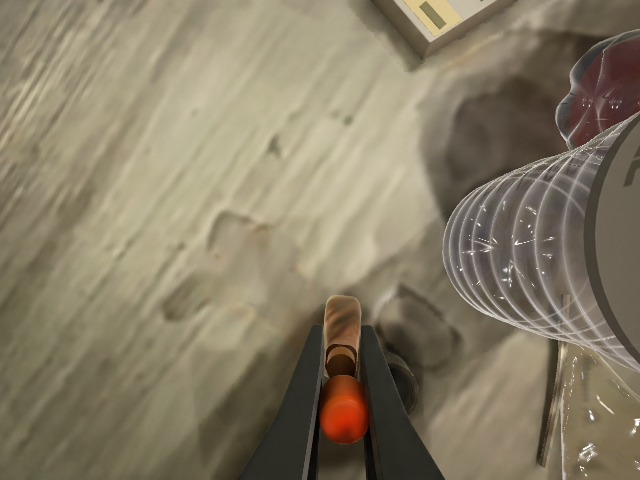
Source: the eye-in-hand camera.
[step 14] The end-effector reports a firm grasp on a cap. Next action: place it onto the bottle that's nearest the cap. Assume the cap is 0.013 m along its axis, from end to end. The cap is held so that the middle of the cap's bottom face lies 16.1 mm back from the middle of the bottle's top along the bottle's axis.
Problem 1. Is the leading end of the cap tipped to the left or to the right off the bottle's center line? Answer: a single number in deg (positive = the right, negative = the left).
-1
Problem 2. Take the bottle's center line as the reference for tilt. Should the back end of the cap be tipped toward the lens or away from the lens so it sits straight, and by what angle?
Toward the lens, 3°
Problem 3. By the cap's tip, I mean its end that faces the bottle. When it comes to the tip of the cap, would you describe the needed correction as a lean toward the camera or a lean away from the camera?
Away
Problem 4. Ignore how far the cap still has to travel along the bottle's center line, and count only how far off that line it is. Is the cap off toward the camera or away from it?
away
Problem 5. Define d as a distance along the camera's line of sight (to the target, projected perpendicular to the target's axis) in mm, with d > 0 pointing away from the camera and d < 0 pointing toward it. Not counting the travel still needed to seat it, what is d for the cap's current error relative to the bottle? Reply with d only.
2
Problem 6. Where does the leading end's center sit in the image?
(343, 396)
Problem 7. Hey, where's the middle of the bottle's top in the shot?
(341, 368)
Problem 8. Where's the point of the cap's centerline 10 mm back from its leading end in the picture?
(344, 414)
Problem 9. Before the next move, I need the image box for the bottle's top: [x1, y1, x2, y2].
[326, 353, 355, 383]
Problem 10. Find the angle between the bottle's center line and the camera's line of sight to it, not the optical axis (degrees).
17°
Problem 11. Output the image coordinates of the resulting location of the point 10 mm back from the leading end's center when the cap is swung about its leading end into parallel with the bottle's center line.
(343, 412)
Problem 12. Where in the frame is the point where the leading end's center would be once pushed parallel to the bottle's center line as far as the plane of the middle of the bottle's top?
(342, 376)
